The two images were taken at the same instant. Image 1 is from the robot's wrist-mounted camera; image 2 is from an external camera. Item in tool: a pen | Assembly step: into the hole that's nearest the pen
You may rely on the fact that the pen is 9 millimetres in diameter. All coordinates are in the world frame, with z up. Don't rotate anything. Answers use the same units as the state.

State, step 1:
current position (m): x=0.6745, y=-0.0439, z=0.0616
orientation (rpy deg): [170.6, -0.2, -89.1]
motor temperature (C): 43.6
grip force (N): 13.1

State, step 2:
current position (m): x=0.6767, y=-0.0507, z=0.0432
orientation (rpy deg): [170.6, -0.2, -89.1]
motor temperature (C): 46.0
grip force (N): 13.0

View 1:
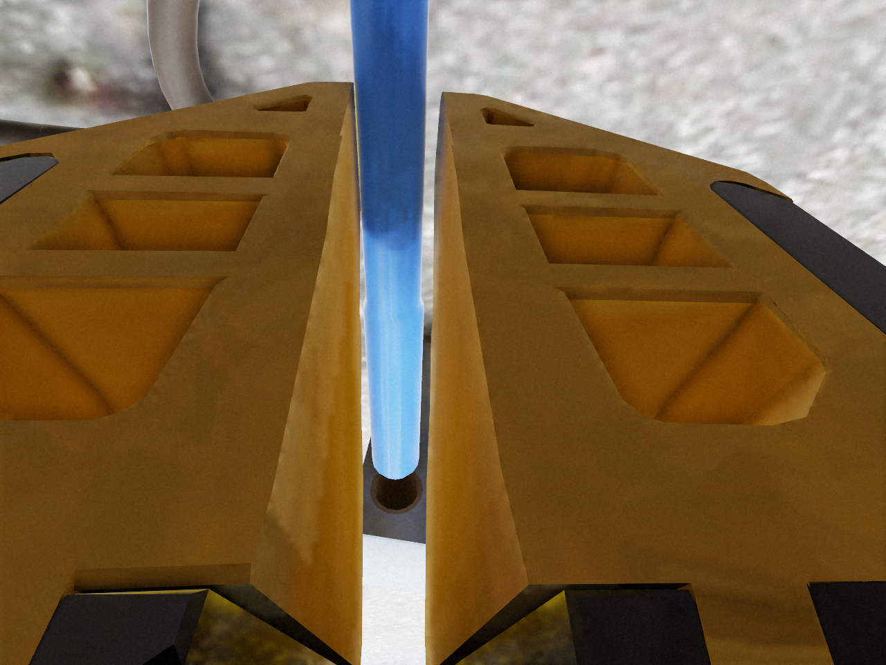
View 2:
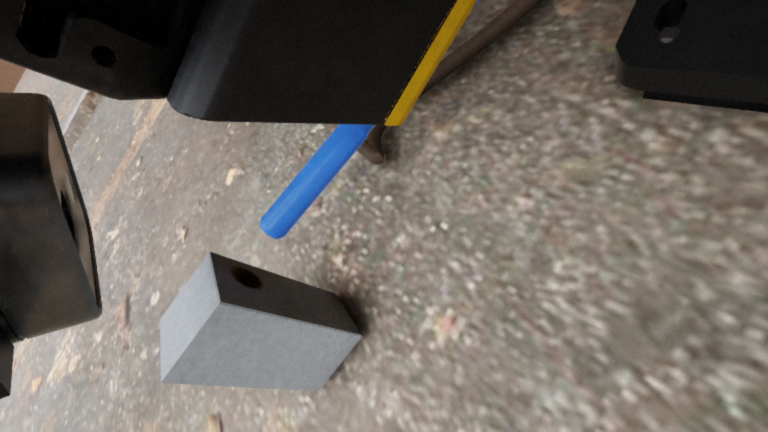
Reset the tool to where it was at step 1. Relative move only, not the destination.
x=-0.0022, y=0.0068, z=0.0184

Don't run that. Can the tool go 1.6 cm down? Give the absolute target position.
x=0.6767, y=-0.0507, z=0.0272

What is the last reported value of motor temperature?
46.0 C
